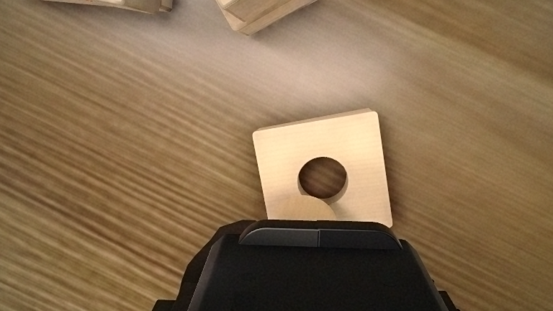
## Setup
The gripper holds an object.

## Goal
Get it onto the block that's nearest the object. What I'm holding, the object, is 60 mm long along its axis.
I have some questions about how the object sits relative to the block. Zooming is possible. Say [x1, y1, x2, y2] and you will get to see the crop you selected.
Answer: [130, 11, 430, 311]
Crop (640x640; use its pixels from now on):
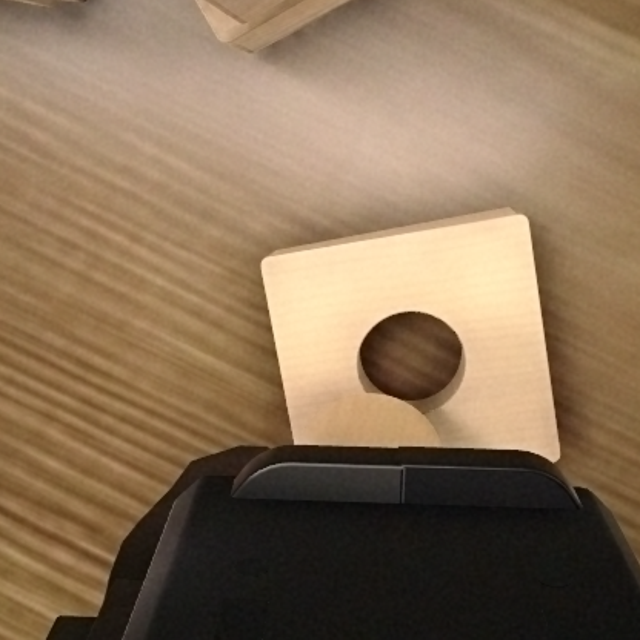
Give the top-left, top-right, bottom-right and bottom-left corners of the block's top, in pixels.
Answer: [258, 257], [527, 211], [565, 463], [304, 501]
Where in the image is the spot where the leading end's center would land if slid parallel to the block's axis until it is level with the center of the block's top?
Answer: [371, 445]
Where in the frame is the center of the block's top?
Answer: [412, 361]
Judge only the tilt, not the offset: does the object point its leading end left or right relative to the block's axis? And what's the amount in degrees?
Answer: left, 2°
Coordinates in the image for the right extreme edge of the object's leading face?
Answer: [444, 467]
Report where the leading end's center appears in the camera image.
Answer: [369, 465]
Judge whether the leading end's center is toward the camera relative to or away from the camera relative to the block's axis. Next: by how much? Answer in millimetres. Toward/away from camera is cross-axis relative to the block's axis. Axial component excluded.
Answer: away, 15.1 mm
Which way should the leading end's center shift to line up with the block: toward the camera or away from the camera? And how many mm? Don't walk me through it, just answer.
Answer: toward, 15.1 mm
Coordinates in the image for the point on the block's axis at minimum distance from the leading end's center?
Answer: [413, 375]
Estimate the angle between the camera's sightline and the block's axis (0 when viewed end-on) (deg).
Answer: 13°
